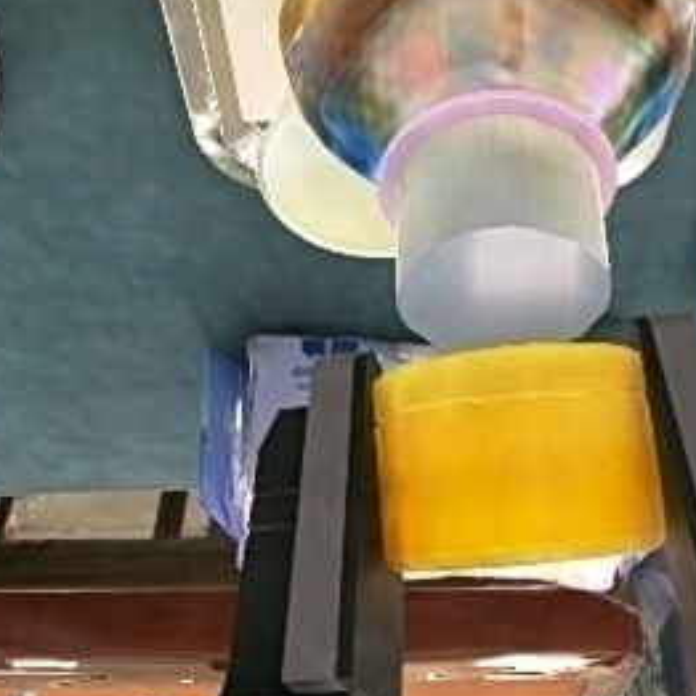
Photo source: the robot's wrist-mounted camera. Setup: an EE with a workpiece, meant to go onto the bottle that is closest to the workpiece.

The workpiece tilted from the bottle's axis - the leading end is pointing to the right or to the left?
Left
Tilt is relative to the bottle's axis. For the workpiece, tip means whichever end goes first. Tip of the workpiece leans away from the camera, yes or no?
No
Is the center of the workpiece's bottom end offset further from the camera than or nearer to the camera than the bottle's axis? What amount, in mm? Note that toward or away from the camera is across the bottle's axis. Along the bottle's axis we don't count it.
2.1 mm further
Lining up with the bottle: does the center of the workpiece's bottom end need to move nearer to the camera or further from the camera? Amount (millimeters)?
2.1 mm nearer
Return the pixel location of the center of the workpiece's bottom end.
(506, 372)
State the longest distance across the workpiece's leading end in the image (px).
270
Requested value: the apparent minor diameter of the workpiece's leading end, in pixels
47
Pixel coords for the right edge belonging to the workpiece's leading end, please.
(640, 358)
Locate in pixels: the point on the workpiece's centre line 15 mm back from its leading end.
(521, 502)
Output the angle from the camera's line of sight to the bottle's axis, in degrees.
53
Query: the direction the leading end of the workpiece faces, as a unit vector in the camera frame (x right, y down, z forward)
[-0.09, -0.94, 0.33]
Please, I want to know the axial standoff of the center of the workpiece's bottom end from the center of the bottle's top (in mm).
9.4
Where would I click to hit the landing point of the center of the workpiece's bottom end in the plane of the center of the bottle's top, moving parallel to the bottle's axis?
(501, 309)
